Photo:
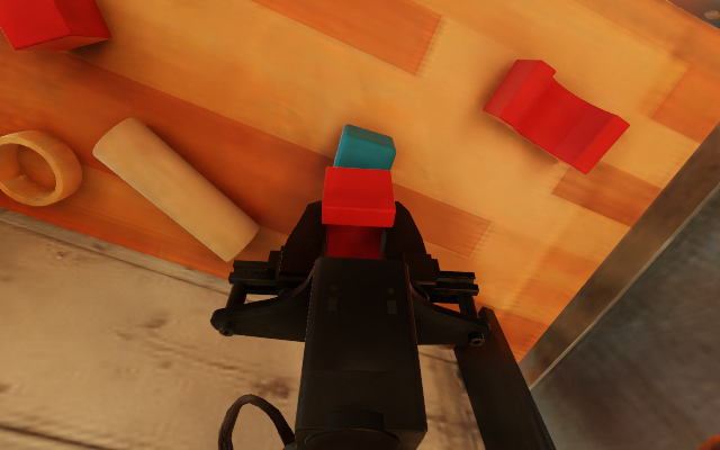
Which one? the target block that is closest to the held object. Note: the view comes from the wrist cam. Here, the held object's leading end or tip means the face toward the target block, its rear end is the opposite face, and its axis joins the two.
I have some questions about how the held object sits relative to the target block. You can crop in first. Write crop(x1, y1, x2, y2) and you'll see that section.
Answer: crop(250, 100, 490, 340)
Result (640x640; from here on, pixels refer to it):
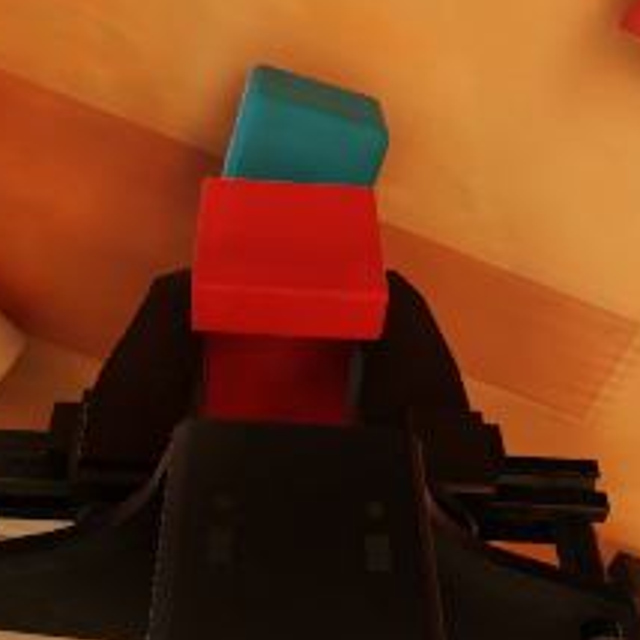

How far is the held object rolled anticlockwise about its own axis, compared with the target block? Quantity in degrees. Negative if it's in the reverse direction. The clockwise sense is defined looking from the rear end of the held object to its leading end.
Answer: 12

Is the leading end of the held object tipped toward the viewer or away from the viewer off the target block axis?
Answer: Toward

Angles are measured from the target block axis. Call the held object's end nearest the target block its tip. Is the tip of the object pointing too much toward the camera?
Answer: Yes

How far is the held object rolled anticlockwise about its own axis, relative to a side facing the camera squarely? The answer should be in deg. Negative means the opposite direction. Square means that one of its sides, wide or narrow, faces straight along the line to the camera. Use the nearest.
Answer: -3

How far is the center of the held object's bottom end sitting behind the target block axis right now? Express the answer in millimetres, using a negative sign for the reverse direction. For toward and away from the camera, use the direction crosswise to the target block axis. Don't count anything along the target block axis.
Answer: 6.0
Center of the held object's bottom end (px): (278, 312)
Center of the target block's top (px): (277, 256)
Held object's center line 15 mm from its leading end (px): (277, 367)
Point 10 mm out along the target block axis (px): (277, 274)
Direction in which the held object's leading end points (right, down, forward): [-0.01, -0.68, 0.73]
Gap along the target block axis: 14.3 mm
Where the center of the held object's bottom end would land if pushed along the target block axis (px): (278, 283)
